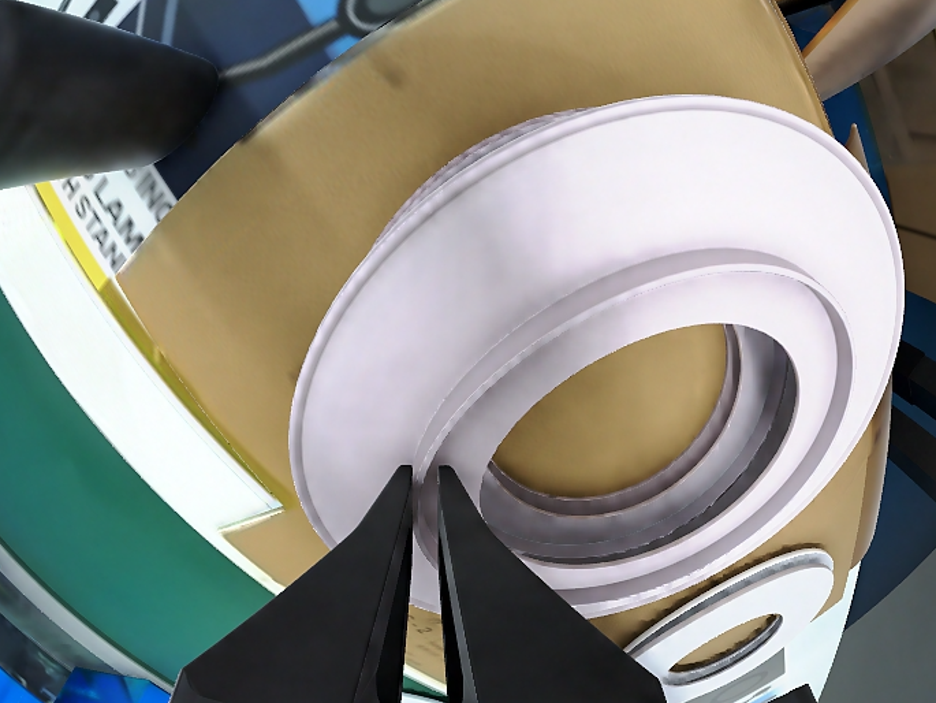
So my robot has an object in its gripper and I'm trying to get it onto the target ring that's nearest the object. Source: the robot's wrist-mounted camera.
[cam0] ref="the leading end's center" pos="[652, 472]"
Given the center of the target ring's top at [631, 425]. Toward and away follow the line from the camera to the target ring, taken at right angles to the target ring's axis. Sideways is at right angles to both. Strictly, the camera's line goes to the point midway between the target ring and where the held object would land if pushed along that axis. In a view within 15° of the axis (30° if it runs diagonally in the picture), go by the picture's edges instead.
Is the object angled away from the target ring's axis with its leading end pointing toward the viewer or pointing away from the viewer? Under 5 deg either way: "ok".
toward
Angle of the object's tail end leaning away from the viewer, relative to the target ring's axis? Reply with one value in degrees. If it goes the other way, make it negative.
8
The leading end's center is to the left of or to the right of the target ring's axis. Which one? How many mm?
left, 2.0 mm
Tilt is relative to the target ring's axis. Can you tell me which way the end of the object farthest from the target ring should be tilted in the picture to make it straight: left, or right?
Right
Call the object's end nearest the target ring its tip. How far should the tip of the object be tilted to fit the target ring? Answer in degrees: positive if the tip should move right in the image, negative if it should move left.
-5°
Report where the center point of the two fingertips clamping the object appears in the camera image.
[425, 483]
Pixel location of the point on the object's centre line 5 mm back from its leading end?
[658, 485]
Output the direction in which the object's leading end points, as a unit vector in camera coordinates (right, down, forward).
[-0.02, -0.48, 0.88]
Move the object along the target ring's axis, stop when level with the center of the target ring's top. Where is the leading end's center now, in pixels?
[625, 427]
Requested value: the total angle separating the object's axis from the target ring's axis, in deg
9 deg
